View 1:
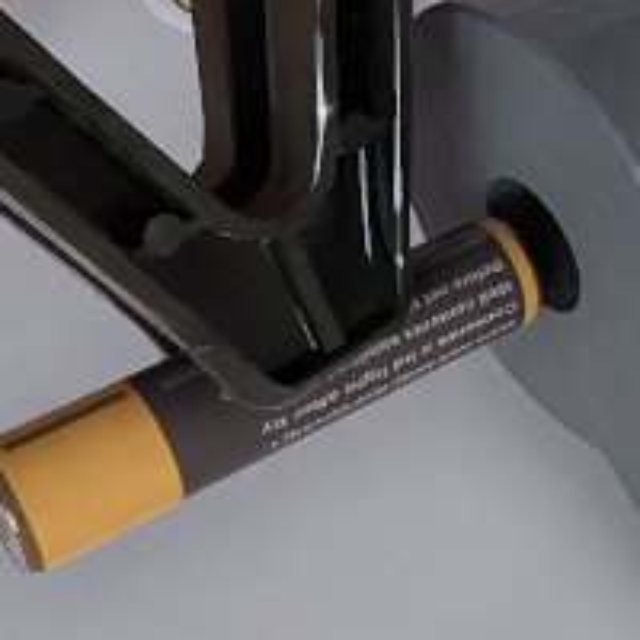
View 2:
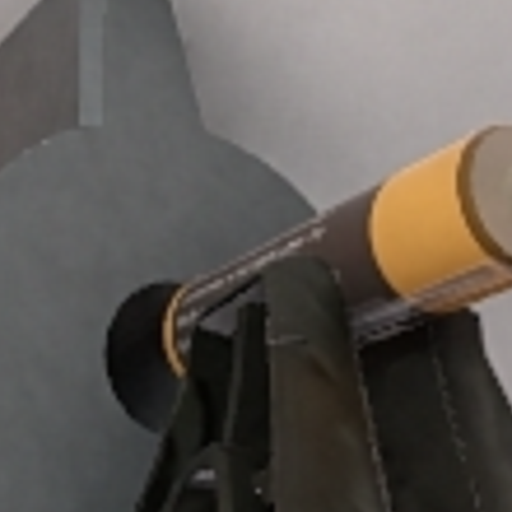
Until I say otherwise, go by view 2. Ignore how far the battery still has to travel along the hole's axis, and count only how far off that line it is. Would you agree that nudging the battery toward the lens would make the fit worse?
No
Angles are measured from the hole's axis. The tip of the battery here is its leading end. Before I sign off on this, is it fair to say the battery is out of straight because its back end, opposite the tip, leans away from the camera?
No
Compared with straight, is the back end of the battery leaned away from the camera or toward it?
Toward the camera
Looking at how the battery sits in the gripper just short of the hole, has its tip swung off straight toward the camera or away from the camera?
Its tip has swung 3° away from the camera.
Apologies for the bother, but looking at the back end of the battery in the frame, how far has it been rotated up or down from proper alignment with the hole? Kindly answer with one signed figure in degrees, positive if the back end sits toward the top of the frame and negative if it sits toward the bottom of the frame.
-3°
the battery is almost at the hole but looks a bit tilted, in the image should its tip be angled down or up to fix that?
its tip should be angled down.
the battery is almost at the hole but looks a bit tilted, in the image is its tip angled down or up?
its tip is angled up.
